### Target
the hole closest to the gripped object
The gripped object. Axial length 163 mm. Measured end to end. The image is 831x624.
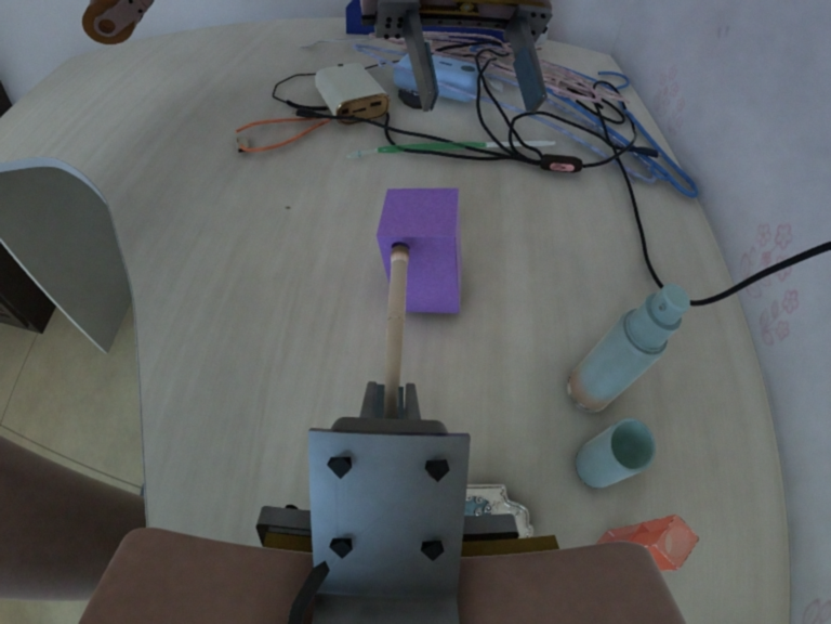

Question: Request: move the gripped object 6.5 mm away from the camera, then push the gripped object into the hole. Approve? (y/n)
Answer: No. Swing the gripped object's rear end 4 degrees left and 4 degrees away from the camera, pivoting on its leading end. Then make that move, and slide it straight in.

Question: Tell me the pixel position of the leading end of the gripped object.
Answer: (400, 247)

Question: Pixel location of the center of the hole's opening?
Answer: (400, 247)

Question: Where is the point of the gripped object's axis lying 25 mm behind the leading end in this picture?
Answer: (398, 281)

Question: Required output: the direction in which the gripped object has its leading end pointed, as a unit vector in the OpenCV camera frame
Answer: [0.02, -0.80, 0.60]

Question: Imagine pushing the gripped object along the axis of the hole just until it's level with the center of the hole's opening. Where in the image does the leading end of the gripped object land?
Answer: (401, 239)

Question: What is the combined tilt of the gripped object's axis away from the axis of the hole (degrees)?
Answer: 6
